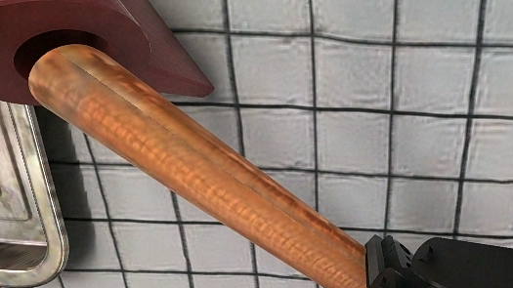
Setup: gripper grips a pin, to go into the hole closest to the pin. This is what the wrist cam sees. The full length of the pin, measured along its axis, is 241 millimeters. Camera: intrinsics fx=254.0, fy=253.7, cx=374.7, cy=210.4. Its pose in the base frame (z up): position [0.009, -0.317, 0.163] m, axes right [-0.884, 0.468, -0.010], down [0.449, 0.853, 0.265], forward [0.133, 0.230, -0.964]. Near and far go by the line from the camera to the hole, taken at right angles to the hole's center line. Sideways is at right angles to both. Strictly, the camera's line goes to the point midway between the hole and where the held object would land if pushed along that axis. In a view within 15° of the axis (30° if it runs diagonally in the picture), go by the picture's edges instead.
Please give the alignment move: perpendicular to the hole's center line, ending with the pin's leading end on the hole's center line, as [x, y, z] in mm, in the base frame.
[-0.2, 0.0, -4.1]
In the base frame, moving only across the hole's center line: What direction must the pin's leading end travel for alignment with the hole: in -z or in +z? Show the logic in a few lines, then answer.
Move right ≈ 2.7 mm, along [-0.78, -0.07, -0.62]
Move away from the camera ≈ 3.1 mm, along [0.61, 0.06, -0.79]
z: 2.7 × -0.62 + 3.1 × -0.79 = -4.1 mm
Answer: -z
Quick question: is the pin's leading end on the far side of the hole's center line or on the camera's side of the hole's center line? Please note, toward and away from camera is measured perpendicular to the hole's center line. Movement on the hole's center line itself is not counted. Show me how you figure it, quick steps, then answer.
Leading end at [69, 75], hole at [69, 61]
Gap along the axis ≈ 6.0 mm
Pushed straight in, it lands at [54, 58]
Its miss has a component of 7.8 px towards the camera
Scale that way ≈ 2.55 px/mm
Offset = 7.8 / 2.55 = 3.1 mm
Answer: Camera's side
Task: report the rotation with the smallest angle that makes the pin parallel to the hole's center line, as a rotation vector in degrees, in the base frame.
[8, 1, -15]
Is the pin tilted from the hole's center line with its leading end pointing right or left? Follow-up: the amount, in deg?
Left, 17°
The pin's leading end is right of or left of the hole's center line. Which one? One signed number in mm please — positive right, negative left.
-2.7
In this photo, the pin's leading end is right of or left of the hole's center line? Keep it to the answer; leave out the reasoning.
Left
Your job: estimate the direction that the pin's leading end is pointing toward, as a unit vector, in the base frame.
[0.34, -0.93, 0.14]
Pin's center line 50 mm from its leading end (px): [214, 175]
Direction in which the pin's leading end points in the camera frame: [-0.74, -0.60, -0.31]
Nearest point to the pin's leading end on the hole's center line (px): [84, 78]
